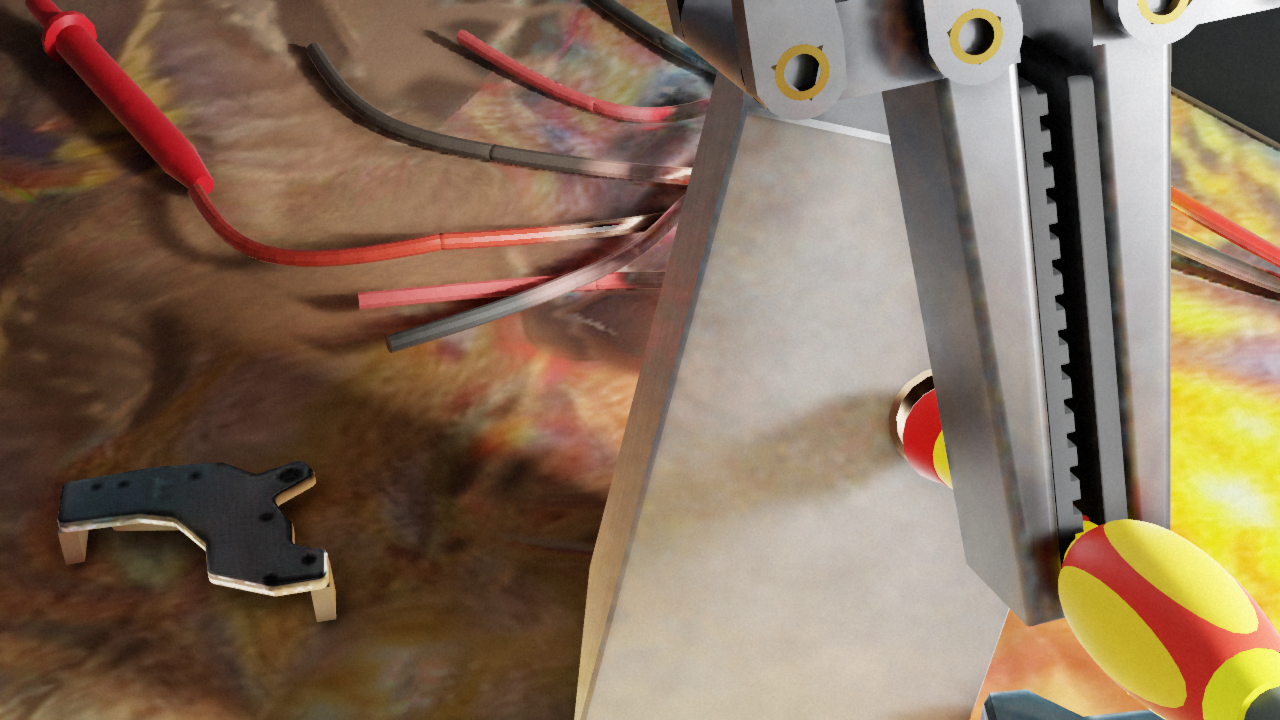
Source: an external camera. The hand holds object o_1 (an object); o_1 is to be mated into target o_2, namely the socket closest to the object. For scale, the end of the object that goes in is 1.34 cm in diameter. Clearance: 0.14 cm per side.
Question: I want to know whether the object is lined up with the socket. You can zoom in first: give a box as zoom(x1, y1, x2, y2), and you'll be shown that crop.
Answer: zoom(820, 260, 1090, 530)
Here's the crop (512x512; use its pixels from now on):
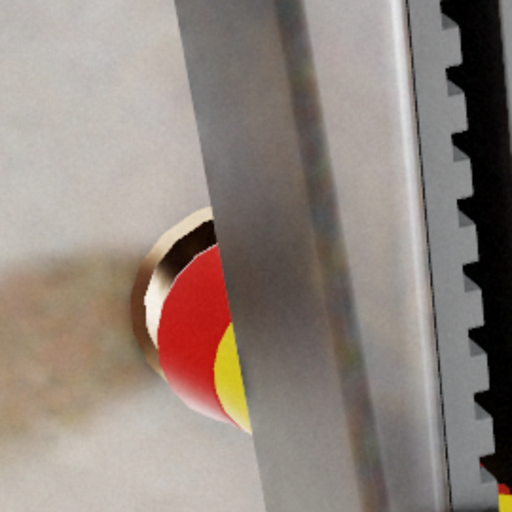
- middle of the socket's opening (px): [263, 306]
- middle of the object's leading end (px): [240, 318]
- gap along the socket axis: 6.4 mm
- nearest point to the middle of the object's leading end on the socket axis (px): [267, 359]
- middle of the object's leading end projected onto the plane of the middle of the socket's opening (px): [236, 266]

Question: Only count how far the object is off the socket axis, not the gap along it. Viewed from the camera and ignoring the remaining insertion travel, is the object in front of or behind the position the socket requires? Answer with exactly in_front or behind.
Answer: in_front

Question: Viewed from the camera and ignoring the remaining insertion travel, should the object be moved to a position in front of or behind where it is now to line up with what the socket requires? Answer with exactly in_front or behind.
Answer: behind

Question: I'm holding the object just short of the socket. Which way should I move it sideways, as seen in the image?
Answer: Right.

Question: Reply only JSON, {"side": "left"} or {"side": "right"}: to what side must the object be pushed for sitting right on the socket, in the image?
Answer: {"side": "right"}

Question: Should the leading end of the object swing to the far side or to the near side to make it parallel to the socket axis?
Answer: near side

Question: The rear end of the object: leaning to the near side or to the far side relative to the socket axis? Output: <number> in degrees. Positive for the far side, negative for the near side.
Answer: -13
